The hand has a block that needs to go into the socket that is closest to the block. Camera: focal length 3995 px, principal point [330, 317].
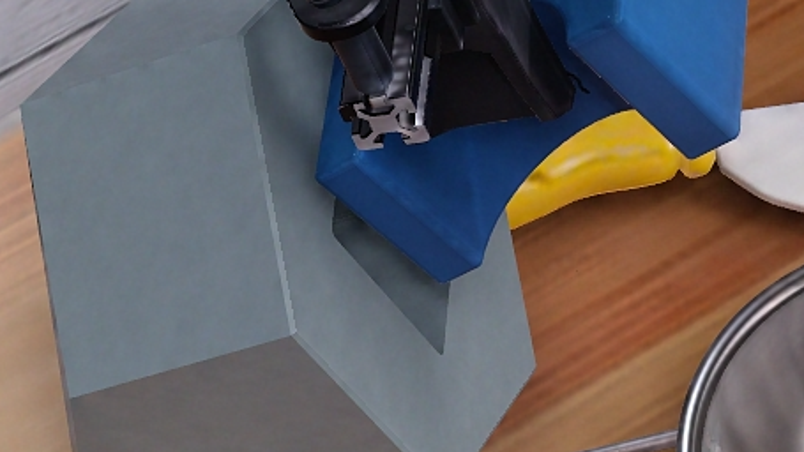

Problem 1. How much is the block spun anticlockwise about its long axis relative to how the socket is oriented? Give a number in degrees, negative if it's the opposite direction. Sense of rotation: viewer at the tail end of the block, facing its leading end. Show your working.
Across its leading end, its midline runs from [322, 110] to [449, 216]
Matched to the socket, that would run from [321, 114] to [449, 212]
So it's rolled about 3° clockwise
So: -3
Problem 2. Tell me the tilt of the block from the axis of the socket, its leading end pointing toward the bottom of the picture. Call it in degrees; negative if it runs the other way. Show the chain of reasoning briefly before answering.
Leading end at [386, 163]
50 mm back along its center line: [636, 36]
If it were straight, that would be at [673, 76]
The difference has a component of 48.6 px toward the top of the picture
At about 6.71 px/mm, that's 48.6 / 6.71 = 7.2 mm
Its tail end leans asin(7.2 / 50) = 8° that way, so its leading end points toward the bottom of the picture
So: 8
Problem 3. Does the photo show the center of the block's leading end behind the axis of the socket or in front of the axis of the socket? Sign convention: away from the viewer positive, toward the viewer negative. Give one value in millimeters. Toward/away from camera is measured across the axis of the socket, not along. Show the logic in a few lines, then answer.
Leading end at [386, 163], socket at [396, 209]
Gap along the axis ≈ 3.3 mm
Pushed straight in, it lands at [368, 169]
Its miss has a component of 15.4 px toward the viewer
Scale that way ≈ 2.83 px/mm
Offset = 15.4 / 2.83 = 5.4 mm
So: -5.4
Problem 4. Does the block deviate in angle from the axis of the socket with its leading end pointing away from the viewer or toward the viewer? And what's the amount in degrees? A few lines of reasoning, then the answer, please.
If it were straight, the block would be seen about 64° from end-on
It's seen about 56° from end-on
Its tail end leans 64 - 56 = 8° toward the viewer, so its leading end points away from the viewer
So: Away, 8°
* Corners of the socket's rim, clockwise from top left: [350, 59], [459, 185], [443, 357], [329, 234]
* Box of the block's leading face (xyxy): [310, 39, 459, 289]
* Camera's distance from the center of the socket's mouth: 62.8 cm
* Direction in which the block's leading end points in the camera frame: [-0.73, 0.36, 0.58]
